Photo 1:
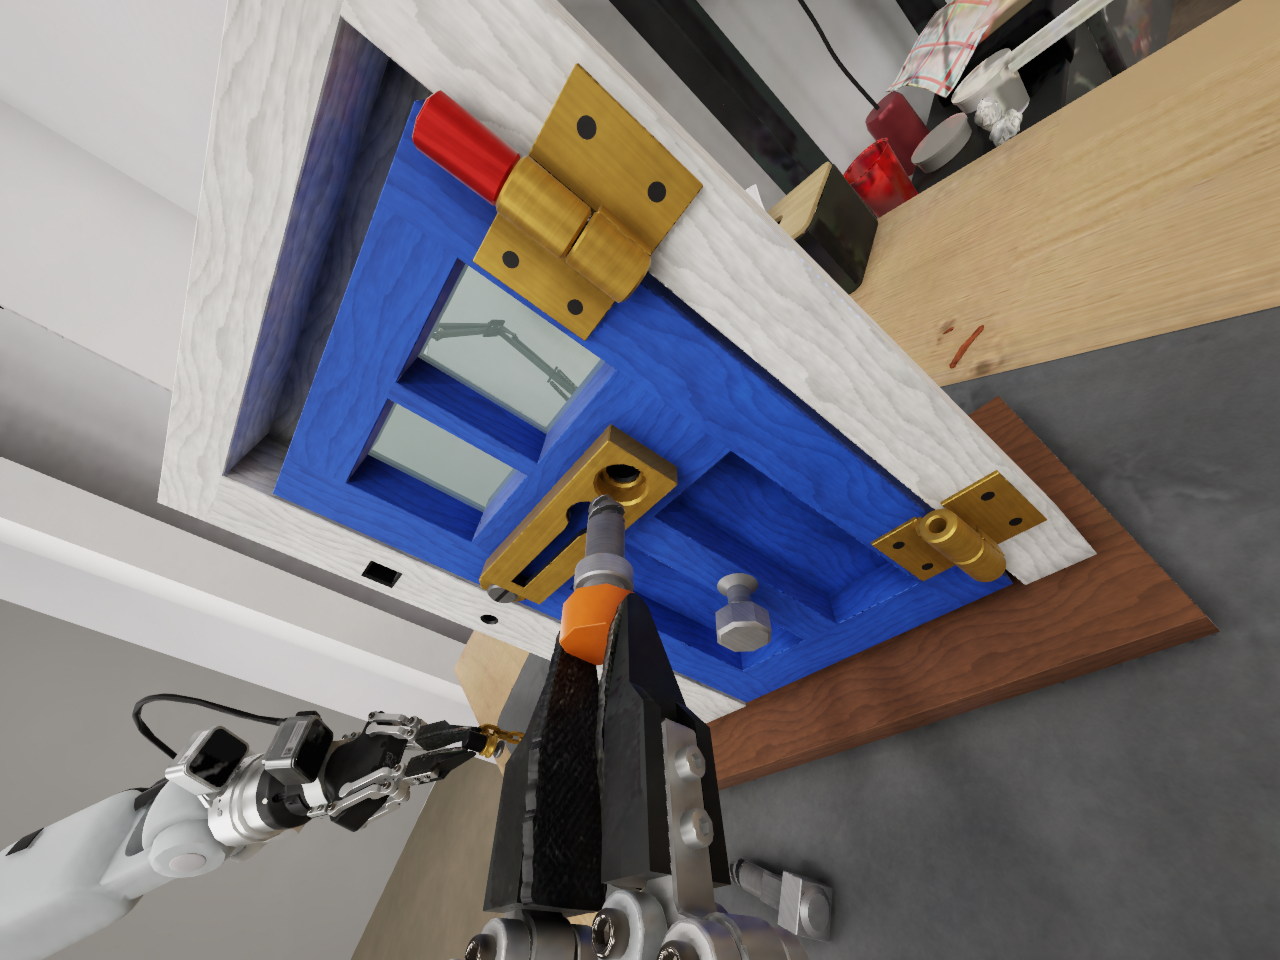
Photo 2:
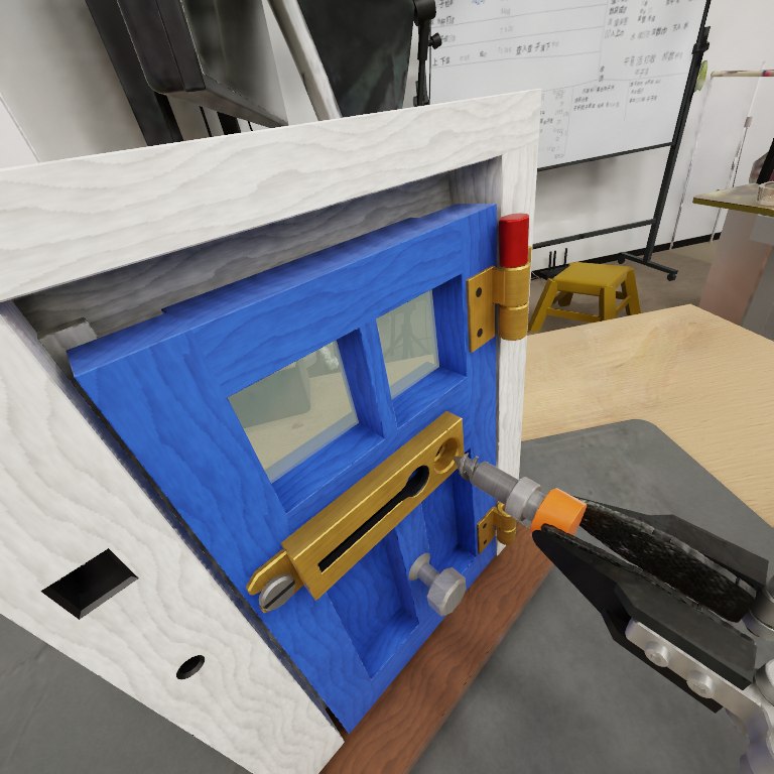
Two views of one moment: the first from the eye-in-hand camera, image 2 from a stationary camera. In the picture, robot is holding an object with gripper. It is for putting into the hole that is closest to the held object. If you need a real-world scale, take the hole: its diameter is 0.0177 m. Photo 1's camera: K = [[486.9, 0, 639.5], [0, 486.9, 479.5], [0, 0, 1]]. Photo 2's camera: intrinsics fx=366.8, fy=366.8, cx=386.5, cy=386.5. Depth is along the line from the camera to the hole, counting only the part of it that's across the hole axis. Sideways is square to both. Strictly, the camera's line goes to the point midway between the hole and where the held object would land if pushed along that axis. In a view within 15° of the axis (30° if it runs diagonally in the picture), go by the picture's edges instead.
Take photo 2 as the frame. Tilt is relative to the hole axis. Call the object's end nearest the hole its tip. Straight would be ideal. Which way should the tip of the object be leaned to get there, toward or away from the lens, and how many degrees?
Away from the lens, 4°

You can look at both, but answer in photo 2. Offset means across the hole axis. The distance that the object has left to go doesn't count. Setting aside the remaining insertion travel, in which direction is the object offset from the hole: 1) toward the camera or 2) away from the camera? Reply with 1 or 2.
1
